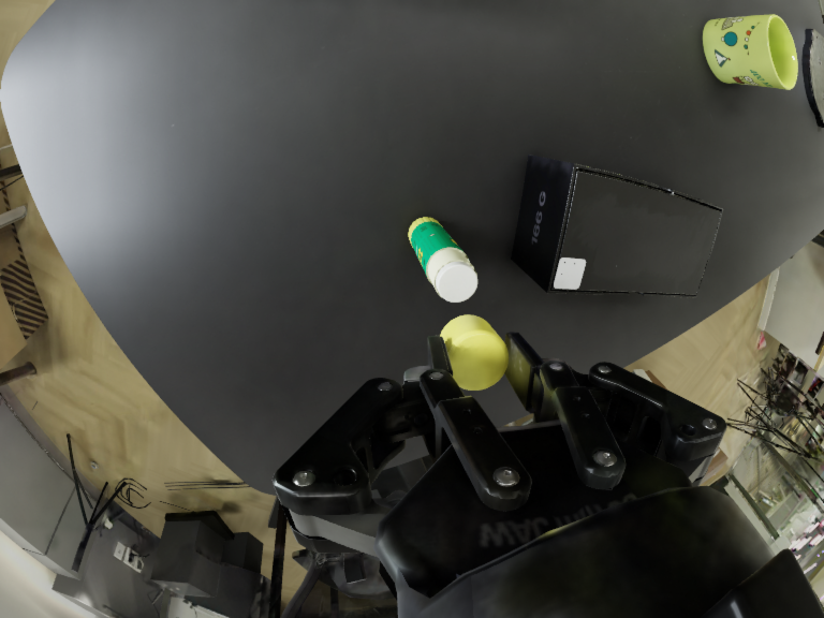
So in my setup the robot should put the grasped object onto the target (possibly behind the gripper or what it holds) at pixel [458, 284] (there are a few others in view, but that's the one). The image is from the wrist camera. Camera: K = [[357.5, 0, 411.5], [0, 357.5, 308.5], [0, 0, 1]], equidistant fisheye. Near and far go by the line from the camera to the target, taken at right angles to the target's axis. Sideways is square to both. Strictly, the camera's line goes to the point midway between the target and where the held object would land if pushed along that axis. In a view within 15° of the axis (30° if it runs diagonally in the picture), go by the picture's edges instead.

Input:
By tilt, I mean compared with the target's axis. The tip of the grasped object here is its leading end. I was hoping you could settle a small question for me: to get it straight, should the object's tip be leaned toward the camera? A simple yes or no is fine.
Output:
Yes

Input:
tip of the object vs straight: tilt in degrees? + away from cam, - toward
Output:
+16°

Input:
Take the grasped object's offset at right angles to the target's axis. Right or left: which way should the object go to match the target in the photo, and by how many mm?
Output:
Right, 12 mm

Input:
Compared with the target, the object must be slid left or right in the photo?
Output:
Right

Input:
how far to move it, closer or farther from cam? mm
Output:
closer, 16 mm

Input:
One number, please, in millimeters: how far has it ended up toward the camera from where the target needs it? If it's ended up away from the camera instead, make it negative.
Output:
-16 mm
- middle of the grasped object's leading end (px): (467, 342)
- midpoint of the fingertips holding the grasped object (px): (473, 352)
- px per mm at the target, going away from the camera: 1.5
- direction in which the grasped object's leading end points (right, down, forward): [-0.03, -0.23, 0.97]
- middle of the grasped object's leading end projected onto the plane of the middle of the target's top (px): (452, 313)
